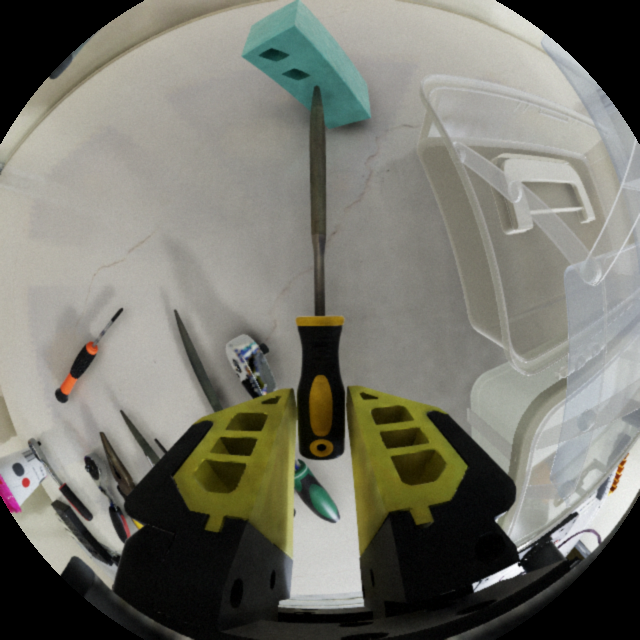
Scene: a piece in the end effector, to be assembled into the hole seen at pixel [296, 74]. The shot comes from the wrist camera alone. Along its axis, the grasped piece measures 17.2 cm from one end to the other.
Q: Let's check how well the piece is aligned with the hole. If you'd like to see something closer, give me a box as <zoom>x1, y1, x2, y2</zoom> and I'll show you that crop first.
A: <zoom>260, 50, 370, 160</zoom>
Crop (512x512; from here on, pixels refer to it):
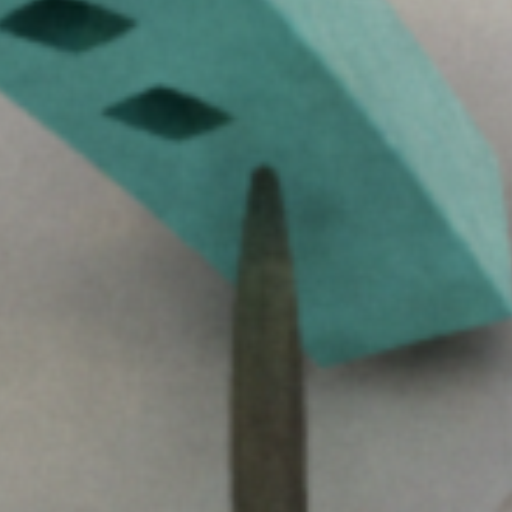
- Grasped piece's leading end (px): (264, 168)
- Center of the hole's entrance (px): (169, 114)
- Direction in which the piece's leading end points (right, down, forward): [-0.01, -1.00, -0.03]
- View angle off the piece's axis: 38 degrees
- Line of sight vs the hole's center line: 40 degrees
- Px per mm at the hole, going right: 9.6
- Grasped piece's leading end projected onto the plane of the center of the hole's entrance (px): (264, 154)
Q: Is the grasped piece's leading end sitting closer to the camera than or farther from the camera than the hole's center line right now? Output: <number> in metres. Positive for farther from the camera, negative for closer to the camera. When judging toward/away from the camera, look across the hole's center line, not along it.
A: 0.0062
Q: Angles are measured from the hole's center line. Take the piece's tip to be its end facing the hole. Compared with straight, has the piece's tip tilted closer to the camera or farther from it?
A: Farther from the camera.
